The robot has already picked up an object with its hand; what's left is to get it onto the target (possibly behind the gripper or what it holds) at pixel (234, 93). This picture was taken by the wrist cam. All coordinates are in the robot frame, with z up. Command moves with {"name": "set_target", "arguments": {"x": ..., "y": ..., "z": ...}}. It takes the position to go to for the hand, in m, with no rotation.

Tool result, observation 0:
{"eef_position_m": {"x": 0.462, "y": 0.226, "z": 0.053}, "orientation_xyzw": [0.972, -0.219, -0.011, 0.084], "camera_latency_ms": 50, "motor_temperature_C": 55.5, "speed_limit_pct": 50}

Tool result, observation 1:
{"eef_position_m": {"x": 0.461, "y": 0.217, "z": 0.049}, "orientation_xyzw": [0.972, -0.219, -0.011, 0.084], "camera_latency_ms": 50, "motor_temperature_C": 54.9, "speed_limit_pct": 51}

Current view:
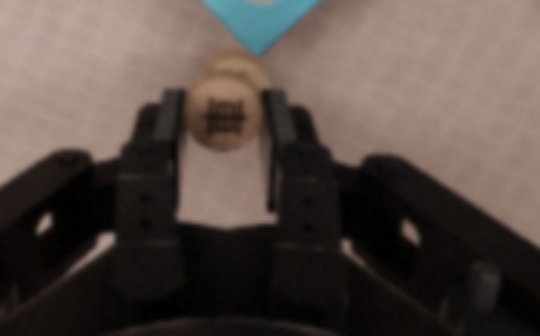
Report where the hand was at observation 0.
{"x": 0.462, "y": 0.226, "z": 0.053}
